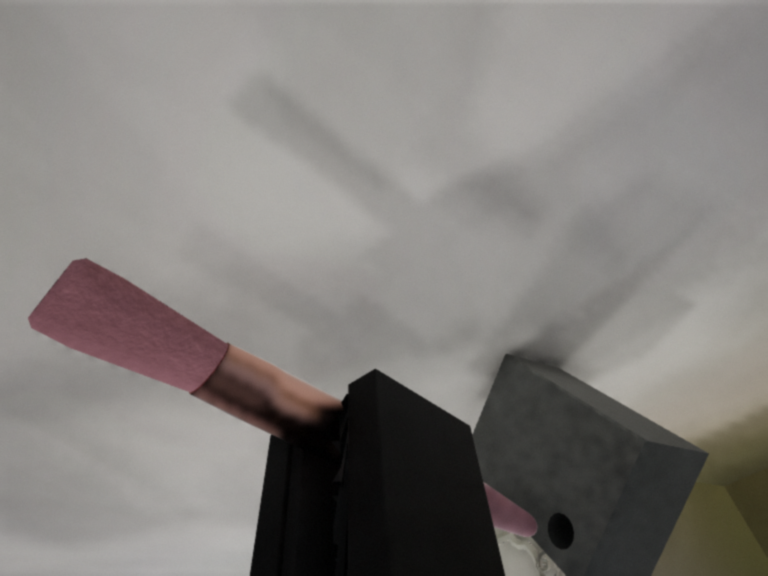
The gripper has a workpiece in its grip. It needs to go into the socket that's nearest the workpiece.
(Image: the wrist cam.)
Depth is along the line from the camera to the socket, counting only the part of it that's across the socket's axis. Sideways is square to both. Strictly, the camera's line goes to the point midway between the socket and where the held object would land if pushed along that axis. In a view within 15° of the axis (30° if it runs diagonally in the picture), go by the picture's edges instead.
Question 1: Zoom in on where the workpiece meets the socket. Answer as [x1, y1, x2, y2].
[450, 416, 610, 576]
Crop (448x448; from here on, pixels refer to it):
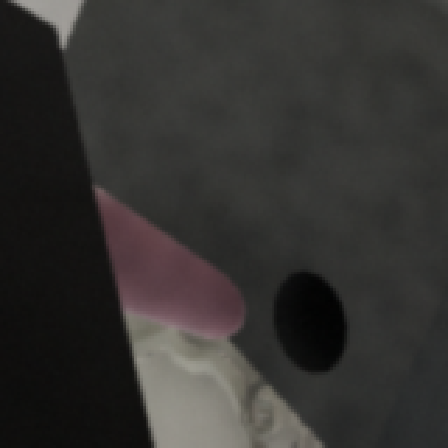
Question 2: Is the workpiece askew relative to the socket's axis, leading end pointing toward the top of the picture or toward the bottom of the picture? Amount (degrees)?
11 degrees down
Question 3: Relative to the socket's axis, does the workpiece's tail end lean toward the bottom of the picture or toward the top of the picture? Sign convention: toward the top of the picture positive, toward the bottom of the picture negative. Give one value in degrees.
11
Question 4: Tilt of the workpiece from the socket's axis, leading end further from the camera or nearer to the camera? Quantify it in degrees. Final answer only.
15 degrees further
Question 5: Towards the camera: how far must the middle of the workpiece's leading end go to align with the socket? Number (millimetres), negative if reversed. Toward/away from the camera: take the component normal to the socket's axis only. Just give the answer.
-0.3
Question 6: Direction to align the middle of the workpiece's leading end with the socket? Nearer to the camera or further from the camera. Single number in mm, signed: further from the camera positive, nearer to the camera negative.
0.3
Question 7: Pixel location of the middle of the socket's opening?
(309, 321)
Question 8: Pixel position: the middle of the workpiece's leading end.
(227, 312)
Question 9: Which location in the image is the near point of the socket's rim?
(346, 324)
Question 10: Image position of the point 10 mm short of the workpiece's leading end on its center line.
(170, 284)
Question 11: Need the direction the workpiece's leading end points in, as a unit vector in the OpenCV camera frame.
[0.67, 0.52, 0.53]
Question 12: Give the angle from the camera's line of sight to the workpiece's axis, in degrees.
31
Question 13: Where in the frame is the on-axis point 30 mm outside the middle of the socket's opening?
(64, 306)
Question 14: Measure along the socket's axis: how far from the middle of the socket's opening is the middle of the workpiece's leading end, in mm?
11.0 mm
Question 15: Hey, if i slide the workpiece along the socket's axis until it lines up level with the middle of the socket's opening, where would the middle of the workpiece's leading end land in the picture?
(311, 318)
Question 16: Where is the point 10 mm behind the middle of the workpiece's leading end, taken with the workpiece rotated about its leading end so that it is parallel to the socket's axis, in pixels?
(145, 307)
